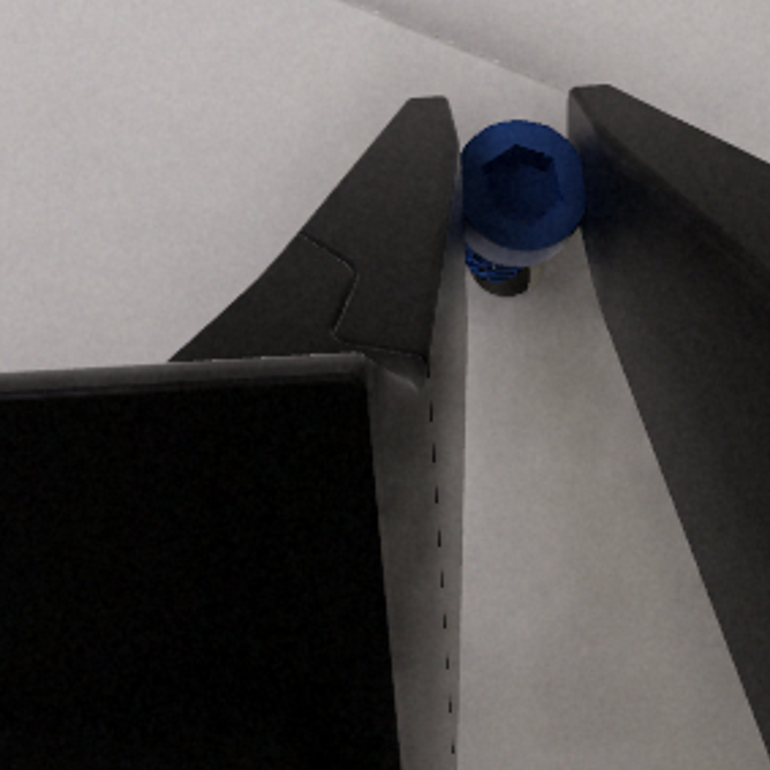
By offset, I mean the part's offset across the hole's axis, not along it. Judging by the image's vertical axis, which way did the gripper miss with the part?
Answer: Up
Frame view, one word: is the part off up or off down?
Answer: up
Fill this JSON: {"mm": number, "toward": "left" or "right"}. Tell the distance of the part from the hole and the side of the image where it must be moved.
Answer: {"mm": 1.5, "toward": "right"}
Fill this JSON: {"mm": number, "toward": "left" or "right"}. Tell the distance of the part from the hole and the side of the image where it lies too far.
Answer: {"mm": 1.5, "toward": "left"}
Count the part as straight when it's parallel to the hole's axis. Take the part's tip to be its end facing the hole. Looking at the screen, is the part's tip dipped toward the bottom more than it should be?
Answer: Yes
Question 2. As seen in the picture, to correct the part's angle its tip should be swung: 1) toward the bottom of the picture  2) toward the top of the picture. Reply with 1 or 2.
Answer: 2
